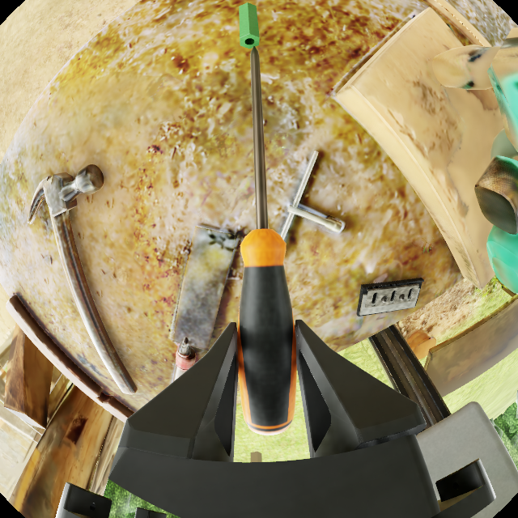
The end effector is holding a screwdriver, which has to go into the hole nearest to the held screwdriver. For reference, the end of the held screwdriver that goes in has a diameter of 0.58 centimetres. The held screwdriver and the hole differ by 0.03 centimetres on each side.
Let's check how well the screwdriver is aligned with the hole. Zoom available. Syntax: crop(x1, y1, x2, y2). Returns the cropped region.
crop(210, 0, 310, 100)
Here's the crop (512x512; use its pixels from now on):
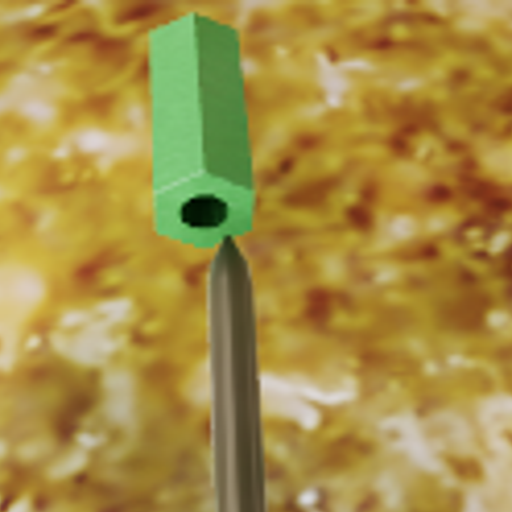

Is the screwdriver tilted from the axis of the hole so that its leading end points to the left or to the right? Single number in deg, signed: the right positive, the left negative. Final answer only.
1

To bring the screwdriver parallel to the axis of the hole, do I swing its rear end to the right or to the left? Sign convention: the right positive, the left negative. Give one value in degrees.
1

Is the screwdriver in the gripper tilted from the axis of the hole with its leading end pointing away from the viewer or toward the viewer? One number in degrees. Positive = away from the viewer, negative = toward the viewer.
1

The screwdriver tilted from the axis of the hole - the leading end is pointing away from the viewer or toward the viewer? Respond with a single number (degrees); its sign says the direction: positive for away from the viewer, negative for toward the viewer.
1

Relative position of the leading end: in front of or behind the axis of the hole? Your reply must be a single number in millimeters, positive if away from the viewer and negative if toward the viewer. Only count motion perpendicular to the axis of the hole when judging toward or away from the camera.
4.0

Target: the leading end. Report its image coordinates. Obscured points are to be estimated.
(227, 237)

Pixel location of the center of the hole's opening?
(204, 212)

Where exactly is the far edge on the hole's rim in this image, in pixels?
(205, 229)

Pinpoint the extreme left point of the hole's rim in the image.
(178, 213)

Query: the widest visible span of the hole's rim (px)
50

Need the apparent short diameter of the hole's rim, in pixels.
34

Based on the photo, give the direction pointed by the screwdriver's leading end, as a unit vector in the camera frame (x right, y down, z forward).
[-0.04, -1.00, -0.01]

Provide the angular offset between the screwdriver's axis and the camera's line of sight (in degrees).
40

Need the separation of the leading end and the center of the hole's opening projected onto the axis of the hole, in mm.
1.3

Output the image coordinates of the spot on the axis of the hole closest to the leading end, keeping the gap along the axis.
(204, 217)

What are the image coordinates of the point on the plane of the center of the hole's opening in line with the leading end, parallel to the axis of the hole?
(227, 231)

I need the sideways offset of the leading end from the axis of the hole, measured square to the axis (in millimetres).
4.9
